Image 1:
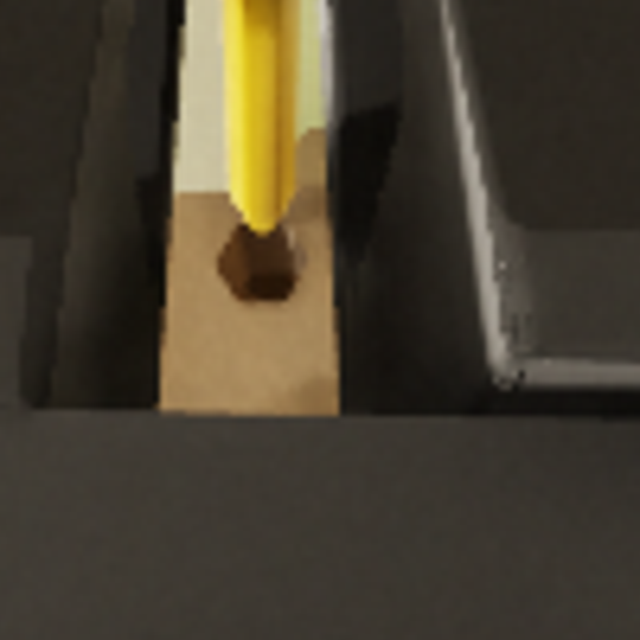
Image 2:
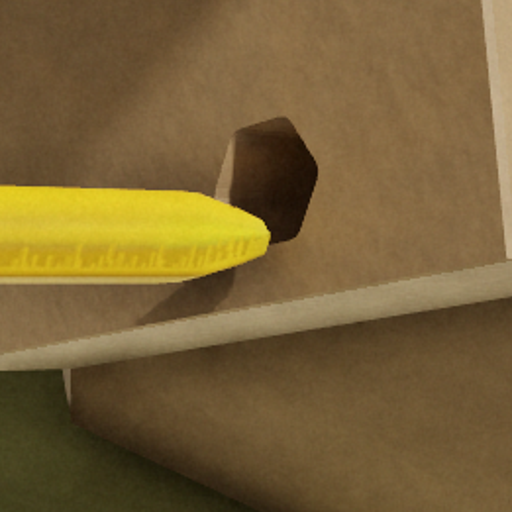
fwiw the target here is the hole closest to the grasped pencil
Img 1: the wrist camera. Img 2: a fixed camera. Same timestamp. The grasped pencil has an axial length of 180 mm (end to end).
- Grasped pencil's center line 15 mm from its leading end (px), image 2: (114, 236)
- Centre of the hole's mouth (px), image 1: (261, 261)
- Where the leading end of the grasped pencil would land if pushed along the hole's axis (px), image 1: (263, 226)
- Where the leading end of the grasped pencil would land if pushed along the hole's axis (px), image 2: (266, 239)
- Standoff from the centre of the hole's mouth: 0.9 mm
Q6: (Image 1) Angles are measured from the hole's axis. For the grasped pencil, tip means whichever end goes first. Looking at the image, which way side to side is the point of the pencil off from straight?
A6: Left
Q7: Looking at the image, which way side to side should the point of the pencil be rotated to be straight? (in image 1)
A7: Right
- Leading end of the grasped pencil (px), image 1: (262, 222)
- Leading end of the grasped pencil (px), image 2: (259, 238)
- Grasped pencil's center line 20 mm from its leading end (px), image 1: (261, 136)
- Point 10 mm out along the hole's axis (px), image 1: (252, 221)
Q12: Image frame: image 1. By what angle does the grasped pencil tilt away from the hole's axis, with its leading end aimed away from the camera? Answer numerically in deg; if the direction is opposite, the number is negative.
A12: 2
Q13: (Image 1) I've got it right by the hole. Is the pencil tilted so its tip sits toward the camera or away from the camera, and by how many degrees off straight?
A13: Tip away from the camera, 2°
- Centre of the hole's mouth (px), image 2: (264, 183)
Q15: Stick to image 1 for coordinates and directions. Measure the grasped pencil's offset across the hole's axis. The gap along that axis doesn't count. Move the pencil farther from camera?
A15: No
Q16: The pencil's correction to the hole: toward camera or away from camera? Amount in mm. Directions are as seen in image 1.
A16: Toward camera, 4.5 mm.
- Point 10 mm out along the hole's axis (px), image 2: (179, 178)
